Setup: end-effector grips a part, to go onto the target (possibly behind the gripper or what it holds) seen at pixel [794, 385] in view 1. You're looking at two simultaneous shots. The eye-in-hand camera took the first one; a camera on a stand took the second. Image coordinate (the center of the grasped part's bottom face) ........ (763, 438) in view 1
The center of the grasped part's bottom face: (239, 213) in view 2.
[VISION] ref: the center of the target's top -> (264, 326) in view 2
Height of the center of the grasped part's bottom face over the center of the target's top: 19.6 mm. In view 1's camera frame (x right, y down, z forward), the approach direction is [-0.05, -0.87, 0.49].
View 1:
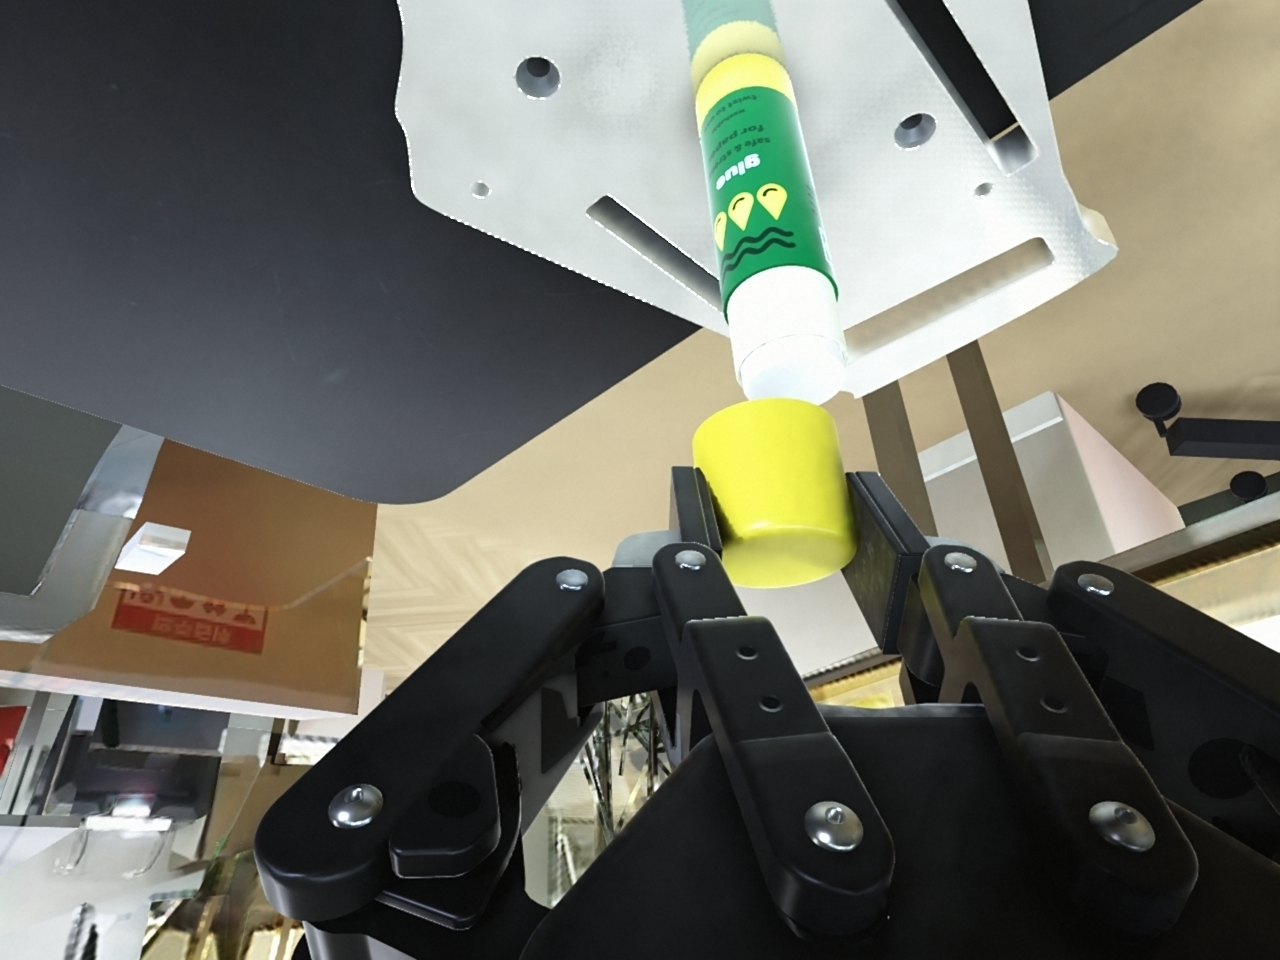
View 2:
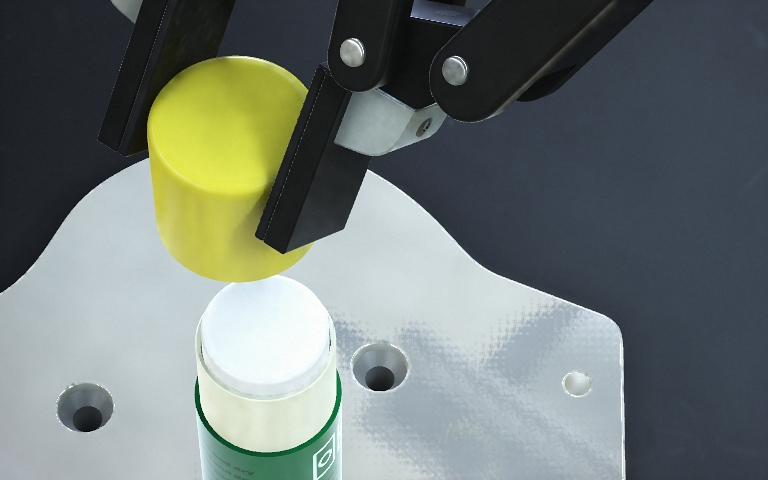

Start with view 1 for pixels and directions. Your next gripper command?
Shift the part 9 mm right and 10 mm farther from the camera. Then guide it straight on.
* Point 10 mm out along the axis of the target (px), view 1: (801, 420)
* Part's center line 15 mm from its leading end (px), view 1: (771, 498)
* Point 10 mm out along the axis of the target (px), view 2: (263, 299)
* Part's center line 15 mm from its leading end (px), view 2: (236, 167)
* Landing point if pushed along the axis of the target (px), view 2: (242, 269)
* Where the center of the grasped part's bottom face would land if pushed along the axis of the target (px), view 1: (752, 366)
